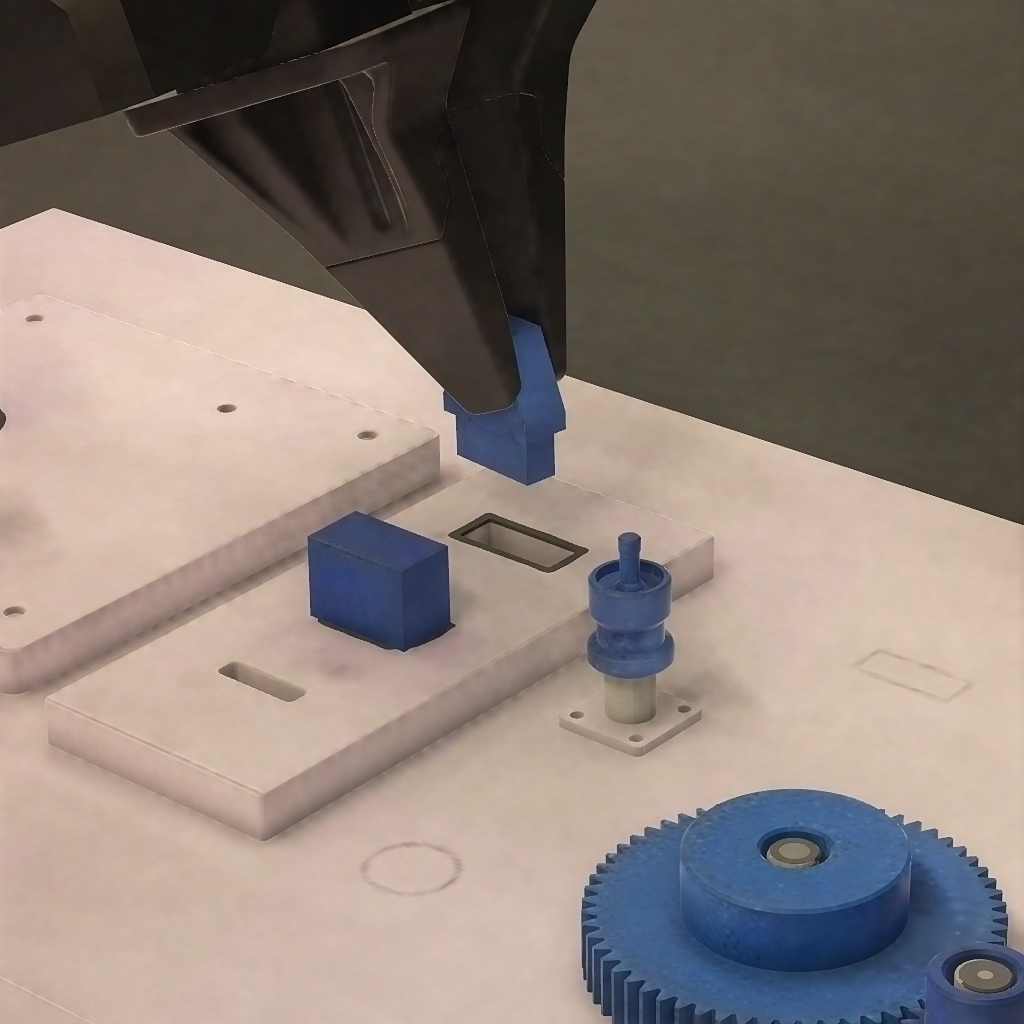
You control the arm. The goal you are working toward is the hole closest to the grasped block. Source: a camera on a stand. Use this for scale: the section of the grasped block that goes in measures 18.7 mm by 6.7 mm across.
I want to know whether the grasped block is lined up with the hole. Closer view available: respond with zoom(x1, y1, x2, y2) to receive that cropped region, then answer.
zoom(400, 390, 610, 600)
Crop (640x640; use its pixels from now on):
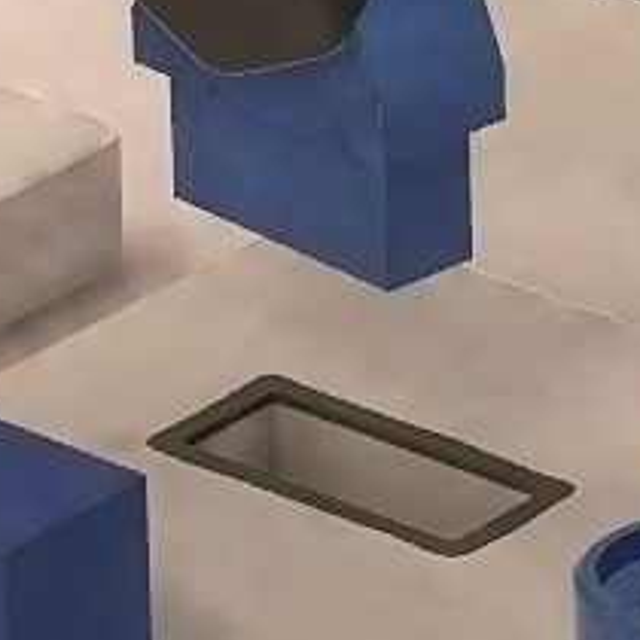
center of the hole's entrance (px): (362,465)
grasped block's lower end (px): (322,228)
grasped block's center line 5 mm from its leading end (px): (320,149)
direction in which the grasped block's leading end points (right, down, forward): [0.02, 0.90, 0.43]
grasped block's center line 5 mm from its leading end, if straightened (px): (321,149)
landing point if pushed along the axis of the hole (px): (326,450)

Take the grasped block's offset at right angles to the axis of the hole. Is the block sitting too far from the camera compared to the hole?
Yes

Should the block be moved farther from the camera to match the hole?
No

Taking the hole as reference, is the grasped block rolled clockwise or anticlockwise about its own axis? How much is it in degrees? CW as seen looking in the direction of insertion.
8 deg clockwise

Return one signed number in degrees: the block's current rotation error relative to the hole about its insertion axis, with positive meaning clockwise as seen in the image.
8
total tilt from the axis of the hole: 1 deg
